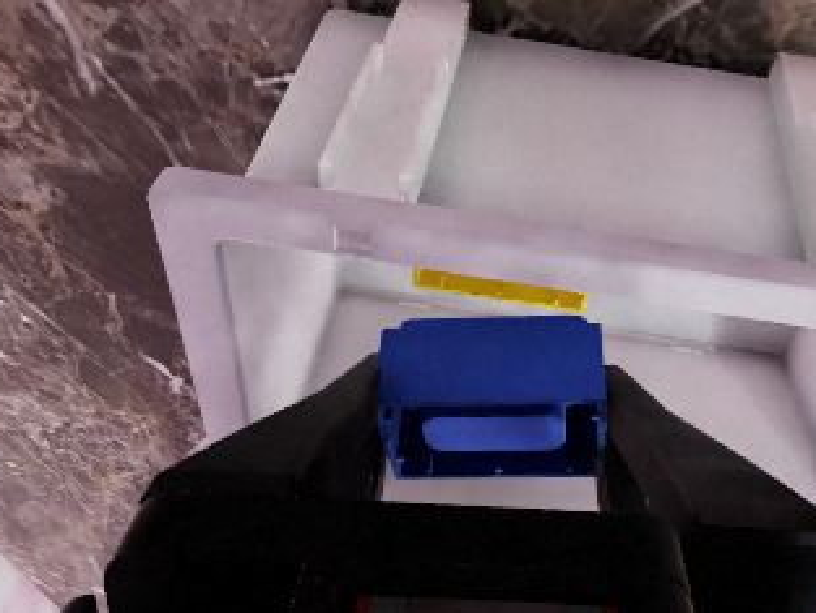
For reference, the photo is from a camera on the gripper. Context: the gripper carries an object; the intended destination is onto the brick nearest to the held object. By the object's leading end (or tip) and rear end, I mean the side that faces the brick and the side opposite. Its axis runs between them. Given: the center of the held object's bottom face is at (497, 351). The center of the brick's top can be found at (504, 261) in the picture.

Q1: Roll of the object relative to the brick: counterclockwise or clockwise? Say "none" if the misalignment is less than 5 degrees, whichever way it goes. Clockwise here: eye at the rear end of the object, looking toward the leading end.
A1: counterclockwise
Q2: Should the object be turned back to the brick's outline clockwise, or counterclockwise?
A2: clockwise
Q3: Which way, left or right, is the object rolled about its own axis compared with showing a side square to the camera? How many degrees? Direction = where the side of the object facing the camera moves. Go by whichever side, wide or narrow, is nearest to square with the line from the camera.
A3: 6 degrees left
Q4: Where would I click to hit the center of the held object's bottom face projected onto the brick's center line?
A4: (489, 354)
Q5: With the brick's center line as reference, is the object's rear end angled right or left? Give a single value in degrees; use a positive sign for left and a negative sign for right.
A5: -5
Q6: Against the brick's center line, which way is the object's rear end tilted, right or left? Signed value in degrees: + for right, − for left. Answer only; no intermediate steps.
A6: 5
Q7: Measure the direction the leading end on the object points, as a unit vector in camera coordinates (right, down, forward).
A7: [0.03, -0.70, 0.71]
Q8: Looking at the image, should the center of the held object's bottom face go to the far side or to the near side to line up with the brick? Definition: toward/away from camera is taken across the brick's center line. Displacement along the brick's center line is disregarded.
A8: far side
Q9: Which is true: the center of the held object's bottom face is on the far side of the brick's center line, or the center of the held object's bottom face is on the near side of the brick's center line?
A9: near side
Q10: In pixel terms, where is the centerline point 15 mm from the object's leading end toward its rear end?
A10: (495, 406)
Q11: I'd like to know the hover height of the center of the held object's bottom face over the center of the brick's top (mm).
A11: 30.0
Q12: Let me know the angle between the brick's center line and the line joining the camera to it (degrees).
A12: 47
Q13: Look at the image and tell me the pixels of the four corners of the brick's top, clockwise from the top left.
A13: (415, 203), (607, 233), (584, 314), (411, 287)
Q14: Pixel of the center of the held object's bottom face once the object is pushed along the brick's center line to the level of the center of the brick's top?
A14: (510, 258)
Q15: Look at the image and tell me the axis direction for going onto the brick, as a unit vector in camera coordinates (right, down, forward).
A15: [0.11, -0.68, 0.72]
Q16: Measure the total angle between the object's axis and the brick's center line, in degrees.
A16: 5
